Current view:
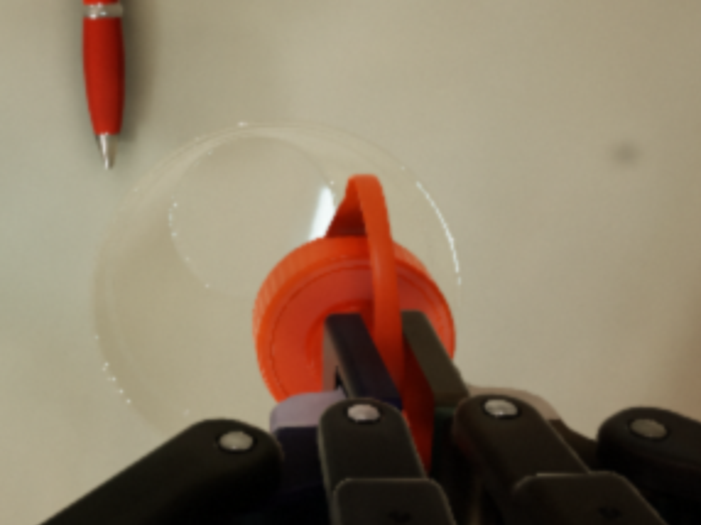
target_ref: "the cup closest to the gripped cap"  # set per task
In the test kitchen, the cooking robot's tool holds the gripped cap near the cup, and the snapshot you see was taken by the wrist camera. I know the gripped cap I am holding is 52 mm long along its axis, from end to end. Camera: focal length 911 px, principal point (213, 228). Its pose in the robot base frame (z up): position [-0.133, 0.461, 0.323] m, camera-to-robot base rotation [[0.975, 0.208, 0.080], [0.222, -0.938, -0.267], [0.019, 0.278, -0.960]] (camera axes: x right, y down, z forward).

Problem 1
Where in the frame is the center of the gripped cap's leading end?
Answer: (347, 318)
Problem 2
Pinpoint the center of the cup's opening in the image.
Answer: (275, 305)
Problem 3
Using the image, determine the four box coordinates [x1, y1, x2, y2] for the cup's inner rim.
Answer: [95, 128, 455, 465]
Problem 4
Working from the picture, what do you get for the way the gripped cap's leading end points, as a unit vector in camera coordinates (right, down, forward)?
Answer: [-0.01, -0.29, 0.96]
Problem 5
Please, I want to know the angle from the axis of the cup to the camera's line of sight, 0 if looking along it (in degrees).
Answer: 22 deg
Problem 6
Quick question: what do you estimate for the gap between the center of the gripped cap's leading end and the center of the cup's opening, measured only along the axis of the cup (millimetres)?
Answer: 25 mm
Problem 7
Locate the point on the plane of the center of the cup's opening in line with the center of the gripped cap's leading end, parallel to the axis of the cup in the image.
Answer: (330, 280)
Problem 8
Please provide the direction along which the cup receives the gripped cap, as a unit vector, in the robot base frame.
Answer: [0.00, 0.00, -1.00]
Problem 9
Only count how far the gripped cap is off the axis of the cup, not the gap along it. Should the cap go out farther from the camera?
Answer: Yes
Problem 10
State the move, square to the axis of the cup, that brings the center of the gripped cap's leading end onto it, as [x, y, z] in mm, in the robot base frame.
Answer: [-11.5, -9.4, 0.0]
